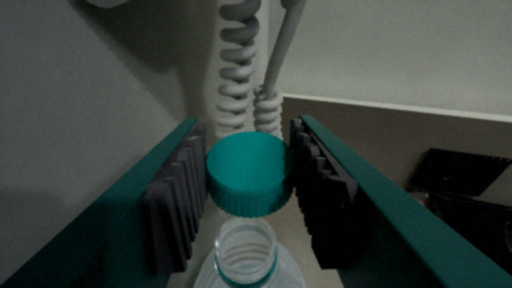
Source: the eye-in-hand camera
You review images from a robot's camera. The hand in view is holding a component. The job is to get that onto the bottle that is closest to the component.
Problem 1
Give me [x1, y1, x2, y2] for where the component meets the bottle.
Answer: [160, 108, 340, 288]
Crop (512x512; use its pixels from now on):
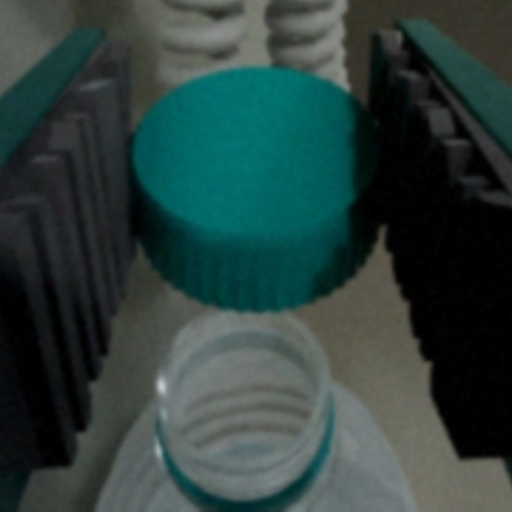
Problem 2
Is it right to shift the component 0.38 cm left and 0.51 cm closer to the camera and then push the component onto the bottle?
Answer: Yes. It's already straight, so go ahead.
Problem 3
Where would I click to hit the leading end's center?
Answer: (259, 205)
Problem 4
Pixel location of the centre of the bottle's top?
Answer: (242, 375)
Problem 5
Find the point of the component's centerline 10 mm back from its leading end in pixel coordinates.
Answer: (257, 149)
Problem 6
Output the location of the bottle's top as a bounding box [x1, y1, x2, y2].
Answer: [153, 298, 330, 472]
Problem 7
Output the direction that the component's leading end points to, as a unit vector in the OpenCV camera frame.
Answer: [0.00, 0.78, 0.62]
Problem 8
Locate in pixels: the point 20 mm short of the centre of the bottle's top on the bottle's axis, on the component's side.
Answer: (236, 300)
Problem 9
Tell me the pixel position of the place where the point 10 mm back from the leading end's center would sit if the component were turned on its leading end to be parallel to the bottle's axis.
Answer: (256, 148)
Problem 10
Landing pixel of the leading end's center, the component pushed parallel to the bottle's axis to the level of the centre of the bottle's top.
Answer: (264, 343)
